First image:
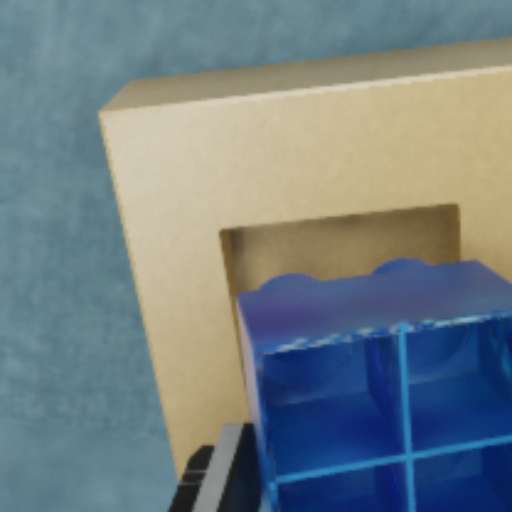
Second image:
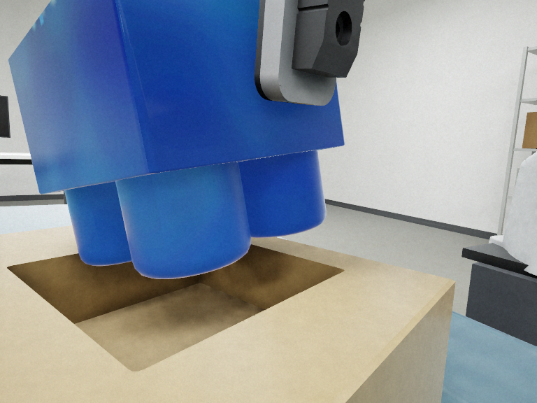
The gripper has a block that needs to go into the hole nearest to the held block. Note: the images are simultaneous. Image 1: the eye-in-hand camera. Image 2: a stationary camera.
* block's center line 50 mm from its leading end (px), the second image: (176, 69)
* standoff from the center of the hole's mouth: 7 mm
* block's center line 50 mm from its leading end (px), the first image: (399, 441)
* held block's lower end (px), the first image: (350, 359)

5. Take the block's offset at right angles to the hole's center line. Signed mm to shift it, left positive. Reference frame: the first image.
-1 mm

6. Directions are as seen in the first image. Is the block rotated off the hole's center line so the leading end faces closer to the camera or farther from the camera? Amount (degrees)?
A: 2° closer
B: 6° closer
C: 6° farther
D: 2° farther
C

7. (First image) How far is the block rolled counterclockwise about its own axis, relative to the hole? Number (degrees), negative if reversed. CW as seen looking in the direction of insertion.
-2

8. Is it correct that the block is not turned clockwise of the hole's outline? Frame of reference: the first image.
No
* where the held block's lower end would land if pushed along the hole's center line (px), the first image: (348, 348)
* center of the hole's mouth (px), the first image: (349, 323)
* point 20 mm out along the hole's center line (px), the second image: (184, 198)
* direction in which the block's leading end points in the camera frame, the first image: [-0.18, -0.28, 0.94]

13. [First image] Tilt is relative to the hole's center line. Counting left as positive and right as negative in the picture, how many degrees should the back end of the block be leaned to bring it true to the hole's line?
10°
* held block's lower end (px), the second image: (208, 241)

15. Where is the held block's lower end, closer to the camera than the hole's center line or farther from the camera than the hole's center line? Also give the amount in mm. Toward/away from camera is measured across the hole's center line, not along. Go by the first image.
farther, 8 mm
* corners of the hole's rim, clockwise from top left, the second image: (5, 266), (201, 230), (346, 270), (134, 374)
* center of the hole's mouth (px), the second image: (183, 268)
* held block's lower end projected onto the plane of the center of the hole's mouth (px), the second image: (207, 262)
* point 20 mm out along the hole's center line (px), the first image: (354, 357)
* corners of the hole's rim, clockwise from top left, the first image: (218, 229), (459, 202), (466, 408), (251, 431)

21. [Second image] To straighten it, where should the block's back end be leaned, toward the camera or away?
It should be leaned toward the camera.

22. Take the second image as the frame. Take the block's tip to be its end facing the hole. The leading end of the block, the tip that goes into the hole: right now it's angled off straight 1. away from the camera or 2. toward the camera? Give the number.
2
